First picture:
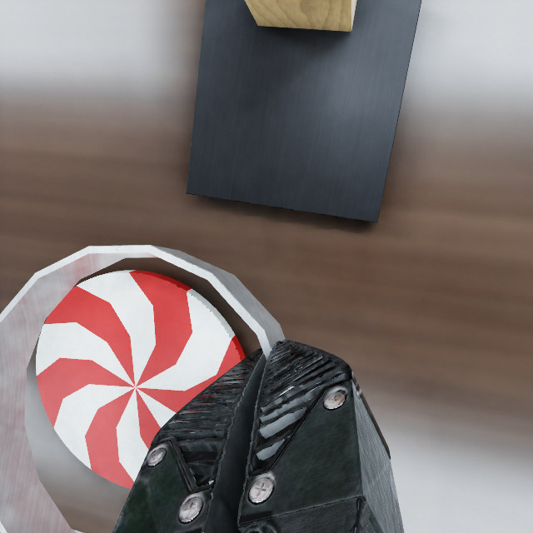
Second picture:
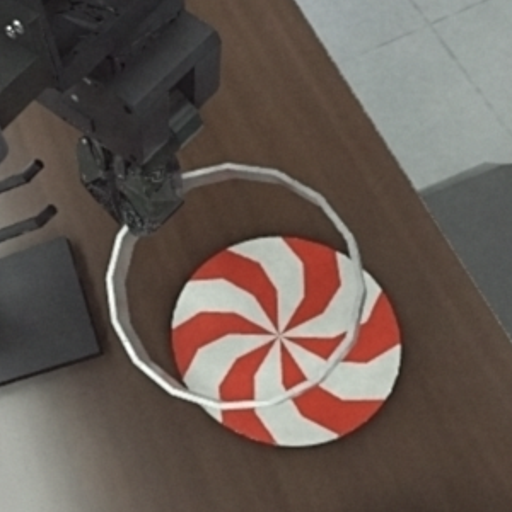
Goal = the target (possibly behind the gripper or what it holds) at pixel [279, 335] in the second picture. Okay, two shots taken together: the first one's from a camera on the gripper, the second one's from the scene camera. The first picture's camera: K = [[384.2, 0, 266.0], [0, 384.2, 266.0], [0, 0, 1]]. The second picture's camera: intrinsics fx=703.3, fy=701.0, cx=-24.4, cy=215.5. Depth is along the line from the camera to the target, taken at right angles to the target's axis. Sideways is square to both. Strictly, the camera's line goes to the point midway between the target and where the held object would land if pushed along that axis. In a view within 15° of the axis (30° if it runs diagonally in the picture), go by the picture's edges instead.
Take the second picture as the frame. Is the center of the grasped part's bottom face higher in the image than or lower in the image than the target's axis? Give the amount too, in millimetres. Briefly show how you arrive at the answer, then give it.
Leading end at [232, 287], target at [279, 335]
Gap along the axis ≈ 39.5 mm
Pushed straight on, it lands at [236, 302]
Its miss has a component of 37.0 px up in the image
Scale that way ≈ 1.54 px/mm
Offset = 37.0 / 1.54 = 24.0 mm
Answer: 24.0 mm higher
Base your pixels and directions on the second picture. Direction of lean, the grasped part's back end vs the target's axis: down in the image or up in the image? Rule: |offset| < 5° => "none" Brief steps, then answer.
Leading end at [232, 287]
20 mm back along its center line: [224, 283]
If it were straight, that would be at [230, 278]
The difference has a component of 4.2 px down in the image
At about 1.66 px/mm, that's 4.2 / 1.66 = 2.5 mm
Its back end leans asin(2.5 / 20) = 7° that way, so its leading end points up in the image
Answer: down
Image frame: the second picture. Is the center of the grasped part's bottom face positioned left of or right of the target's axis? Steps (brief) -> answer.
Leading end at [232, 287], target at [279, 335]
Gap along the axis ≈ 39.5 mm
Pushed straight on, it lands at [236, 302]
Its miss has a component of 37.2 px left
Scale that way ≈ 1.66 px/mm
Offset = 37.2 / 1.66 = 22.4 mm
Answer: left
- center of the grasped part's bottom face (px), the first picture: [147, 409]
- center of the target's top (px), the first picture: [135, 387]
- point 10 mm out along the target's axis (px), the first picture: [125, 395]
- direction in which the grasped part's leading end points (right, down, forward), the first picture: [0.26, 0.05, 0.96]
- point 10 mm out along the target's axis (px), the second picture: [279, 332]
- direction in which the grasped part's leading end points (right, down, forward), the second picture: [0.53, 0.19, 0.82]
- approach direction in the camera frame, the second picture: [0.38, 0.34, 0.86]
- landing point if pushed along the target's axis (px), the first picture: [185, 371]
